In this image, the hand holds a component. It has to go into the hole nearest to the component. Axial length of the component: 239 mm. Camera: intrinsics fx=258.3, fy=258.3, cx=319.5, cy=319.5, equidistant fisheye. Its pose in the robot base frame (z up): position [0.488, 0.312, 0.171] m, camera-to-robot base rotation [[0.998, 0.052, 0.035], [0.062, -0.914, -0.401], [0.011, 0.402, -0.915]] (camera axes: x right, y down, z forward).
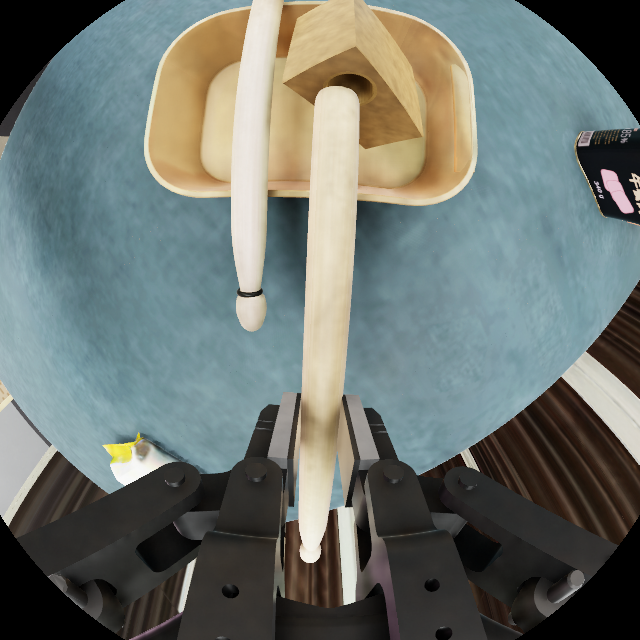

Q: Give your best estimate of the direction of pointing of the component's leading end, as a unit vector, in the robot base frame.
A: [0.00, 0.98, -0.19]

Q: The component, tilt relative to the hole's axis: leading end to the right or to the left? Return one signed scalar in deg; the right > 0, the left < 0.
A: 0

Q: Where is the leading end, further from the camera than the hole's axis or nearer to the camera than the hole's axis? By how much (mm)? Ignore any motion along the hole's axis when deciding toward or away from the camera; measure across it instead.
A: 1 mm nearer

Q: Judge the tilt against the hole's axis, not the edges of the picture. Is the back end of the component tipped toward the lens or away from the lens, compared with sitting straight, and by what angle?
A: Away from the lens, 8°

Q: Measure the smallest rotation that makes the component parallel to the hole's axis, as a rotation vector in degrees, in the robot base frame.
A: [-8, 0, 0]

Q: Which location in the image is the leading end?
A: (337, 94)

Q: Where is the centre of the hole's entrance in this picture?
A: (350, 90)

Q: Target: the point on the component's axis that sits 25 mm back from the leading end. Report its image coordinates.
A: (334, 150)

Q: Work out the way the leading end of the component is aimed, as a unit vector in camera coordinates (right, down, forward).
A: [0.05, -0.97, -0.22]

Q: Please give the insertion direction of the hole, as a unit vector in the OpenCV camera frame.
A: [0.05, -1.00, -0.08]

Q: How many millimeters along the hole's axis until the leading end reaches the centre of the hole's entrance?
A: 3 mm

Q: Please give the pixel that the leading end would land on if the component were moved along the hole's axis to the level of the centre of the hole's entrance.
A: (337, 88)

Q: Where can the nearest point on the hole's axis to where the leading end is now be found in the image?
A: (350, 95)
